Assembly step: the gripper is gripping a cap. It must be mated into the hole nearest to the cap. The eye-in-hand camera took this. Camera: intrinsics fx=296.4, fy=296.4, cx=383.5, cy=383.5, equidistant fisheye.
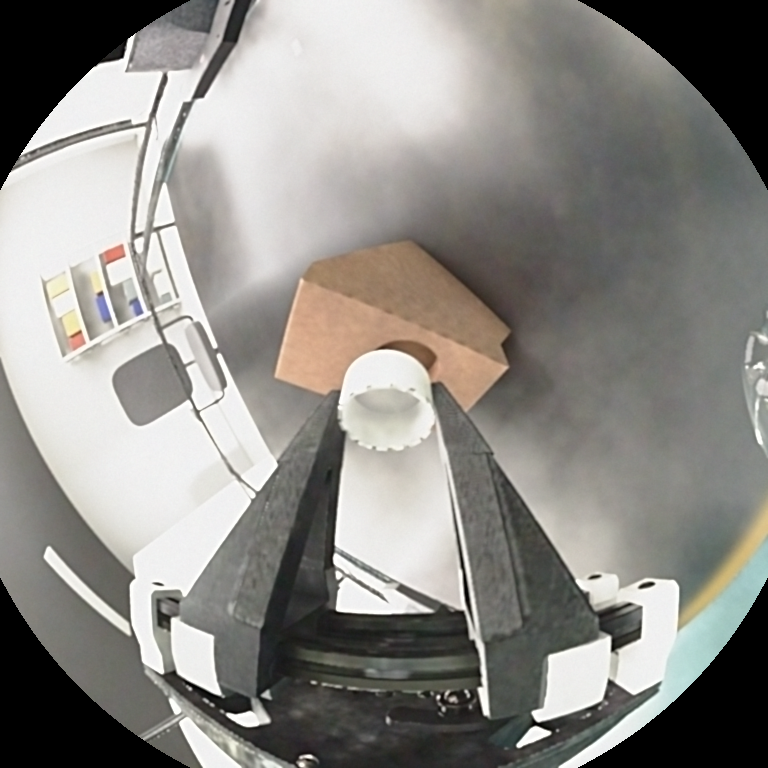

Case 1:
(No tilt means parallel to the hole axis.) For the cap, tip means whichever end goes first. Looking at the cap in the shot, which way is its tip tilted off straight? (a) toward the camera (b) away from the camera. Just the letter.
b
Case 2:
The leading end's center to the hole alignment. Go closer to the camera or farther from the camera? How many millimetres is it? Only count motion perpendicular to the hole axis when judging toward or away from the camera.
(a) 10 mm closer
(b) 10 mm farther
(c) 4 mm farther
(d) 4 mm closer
b
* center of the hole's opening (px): [403, 369]
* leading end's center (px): [387, 383]
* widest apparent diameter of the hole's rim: 73 px
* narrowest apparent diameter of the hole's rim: 55 px
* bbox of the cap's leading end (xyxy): [346, 349, 429, 412]
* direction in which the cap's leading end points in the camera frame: [0.04, -0.65, 0.76]
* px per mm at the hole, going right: 2.3
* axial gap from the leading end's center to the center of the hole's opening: 19 mm
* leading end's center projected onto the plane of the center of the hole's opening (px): [390, 350]
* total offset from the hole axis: 12 mm
